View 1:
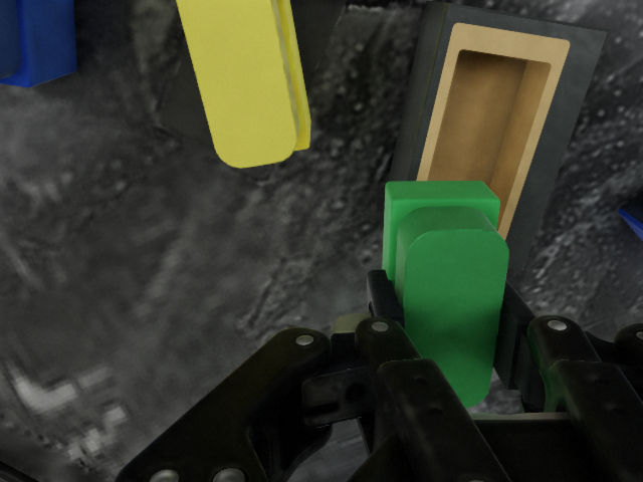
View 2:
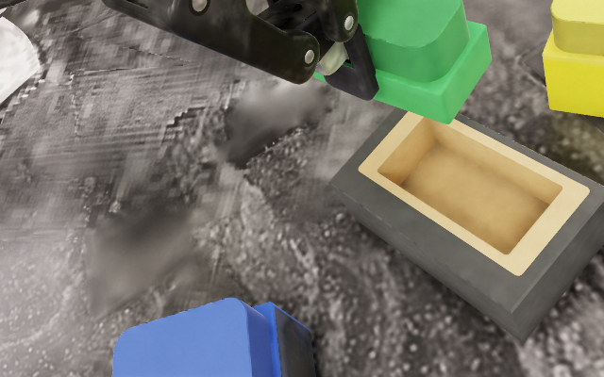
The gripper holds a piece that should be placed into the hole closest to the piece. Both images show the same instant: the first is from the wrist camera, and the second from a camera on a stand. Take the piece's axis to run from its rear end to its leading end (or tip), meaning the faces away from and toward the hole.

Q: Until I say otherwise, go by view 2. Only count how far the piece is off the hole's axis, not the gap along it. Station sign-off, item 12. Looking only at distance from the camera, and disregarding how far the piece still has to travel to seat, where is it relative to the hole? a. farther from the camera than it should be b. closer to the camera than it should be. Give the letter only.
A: a
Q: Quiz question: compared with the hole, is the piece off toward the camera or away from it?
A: Away from it
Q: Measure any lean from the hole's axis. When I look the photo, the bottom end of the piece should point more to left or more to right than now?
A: right
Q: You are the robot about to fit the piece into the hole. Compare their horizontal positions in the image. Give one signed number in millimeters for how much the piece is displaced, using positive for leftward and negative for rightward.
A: +6.7 mm
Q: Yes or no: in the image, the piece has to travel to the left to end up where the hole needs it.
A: No
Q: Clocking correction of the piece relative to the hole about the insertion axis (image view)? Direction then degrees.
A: CW 9 deg
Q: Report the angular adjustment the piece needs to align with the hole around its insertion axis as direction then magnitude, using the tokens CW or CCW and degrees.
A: CW 9
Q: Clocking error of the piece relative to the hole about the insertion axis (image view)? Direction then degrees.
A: CCW 9 deg
